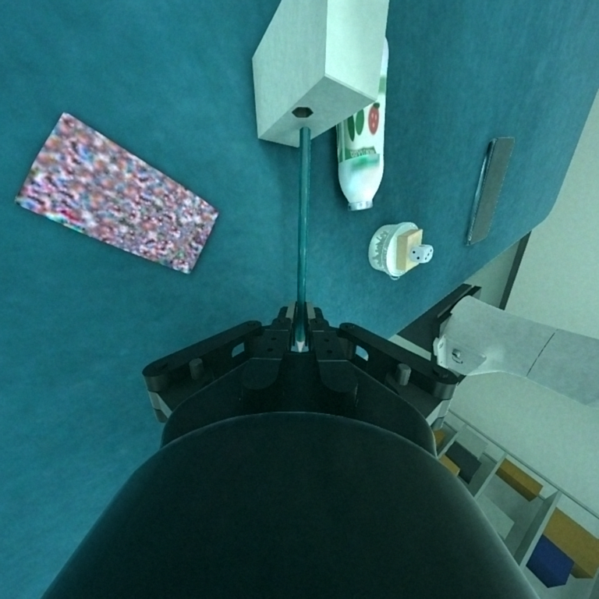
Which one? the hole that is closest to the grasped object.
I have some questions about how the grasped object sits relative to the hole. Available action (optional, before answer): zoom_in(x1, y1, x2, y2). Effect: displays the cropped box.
zoom_in(260, 80, 360, 180)
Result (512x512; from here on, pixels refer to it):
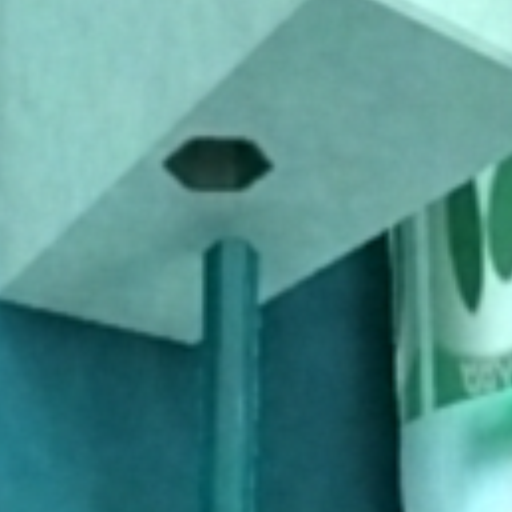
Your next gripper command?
Swing the grasped object's rear end 5 deg away from the camera, pivoting on its leading end. Move the grasped object 1.7 mm left and 11.6 mm toward the camera. Then push it straight in.
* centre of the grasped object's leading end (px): (231, 250)
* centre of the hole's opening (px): (218, 165)
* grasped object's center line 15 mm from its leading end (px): (228, 391)
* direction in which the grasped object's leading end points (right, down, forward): [0.02, -0.95, -0.31]
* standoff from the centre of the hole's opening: 3.4 mm
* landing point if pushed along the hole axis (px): (231, 215)
